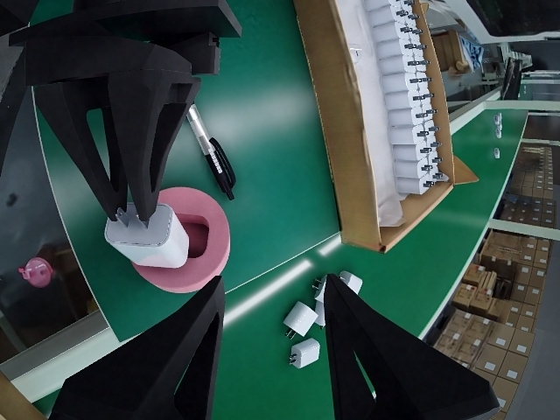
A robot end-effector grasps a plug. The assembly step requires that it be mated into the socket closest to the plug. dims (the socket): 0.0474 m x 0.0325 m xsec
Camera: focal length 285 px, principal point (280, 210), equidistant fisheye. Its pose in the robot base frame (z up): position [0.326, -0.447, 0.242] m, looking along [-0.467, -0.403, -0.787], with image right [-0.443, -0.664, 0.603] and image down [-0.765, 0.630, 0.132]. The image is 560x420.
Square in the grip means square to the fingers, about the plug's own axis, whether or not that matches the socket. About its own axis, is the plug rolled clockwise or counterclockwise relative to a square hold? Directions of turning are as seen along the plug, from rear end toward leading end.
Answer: counterclockwise
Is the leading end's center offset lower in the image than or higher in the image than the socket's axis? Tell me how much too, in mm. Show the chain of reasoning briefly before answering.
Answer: Leading end at (159, 248), socket at (175, 234)
Gap along the axis ≈ 3.5 mm
Pushed straight in, it lands at (161, 249)
Its miss has a component of 16.8 px down in the image
Scale that way ≈ 1.35 px/mm
Offset = 16.8 / 1.35 = 12.4 mm
Answer: 12.4 mm lower
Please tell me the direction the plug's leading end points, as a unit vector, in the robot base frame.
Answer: [-0.73, -0.03, -0.69]
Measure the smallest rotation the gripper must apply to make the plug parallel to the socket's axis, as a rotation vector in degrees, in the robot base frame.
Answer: [1, -4, -1]
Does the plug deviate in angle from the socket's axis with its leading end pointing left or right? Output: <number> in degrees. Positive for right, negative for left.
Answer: 4
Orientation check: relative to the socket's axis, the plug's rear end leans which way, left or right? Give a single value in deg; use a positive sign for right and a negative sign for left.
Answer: -4
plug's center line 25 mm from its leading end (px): (147, 234)
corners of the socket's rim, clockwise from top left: (149, 210), (210, 216), (205, 259), (141, 252)
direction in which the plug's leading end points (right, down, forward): [-0.07, 0.44, 0.89]
